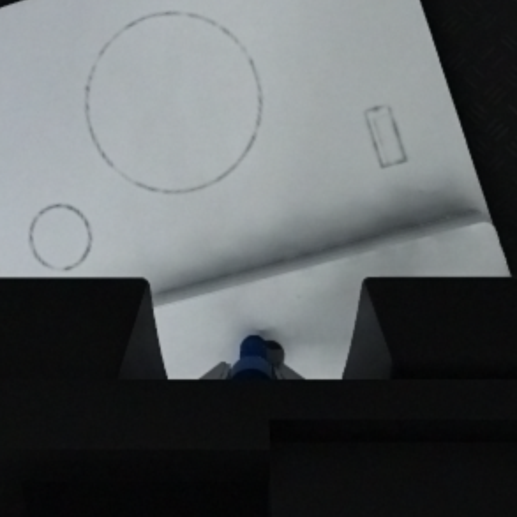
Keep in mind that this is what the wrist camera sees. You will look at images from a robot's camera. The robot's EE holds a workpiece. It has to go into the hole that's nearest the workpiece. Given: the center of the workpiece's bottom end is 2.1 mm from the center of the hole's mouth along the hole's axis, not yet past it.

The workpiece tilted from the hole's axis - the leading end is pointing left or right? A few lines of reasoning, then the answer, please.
Leading end at [253, 348]
10 mm back along its center line: [252, 363]
If it were straight, that would be at [249, 364]
The difference has a component of 3.0 px right
At about 3.54 px/mm, that's 3.0 / 3.54 = 0.8 mm
Its tail end leans asin(0.8 / 10) = 5° that way, so its leading end points left
Final answer: Left
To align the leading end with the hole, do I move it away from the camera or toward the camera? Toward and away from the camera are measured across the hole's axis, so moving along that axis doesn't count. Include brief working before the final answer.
Leading end at [253, 348], hole at [270, 355]
Gap along the axis ≈ 2.1 mm
Pushed straight in, it lands at [254, 345]
Its miss has a component of 5.4 px toward the camera
Scale that way ≈ 3.27 px/mm
Offset = 5.4 / 3.27 = 1.7 mm
Final answer: Away
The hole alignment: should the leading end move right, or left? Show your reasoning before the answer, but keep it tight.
Leading end at [253, 348], hole at [270, 355]
Gap along the axis ≈ 2.1 mm
Pushed straight in, it lands at [254, 345]
Its miss has a component of 17.4 px left
Scale that way ≈ 3.31 px/mm
Offset = 17.4 / 3.31 = 5.3 mm
Final answer: Right
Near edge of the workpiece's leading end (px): [257, 334]
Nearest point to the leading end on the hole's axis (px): [269, 358]
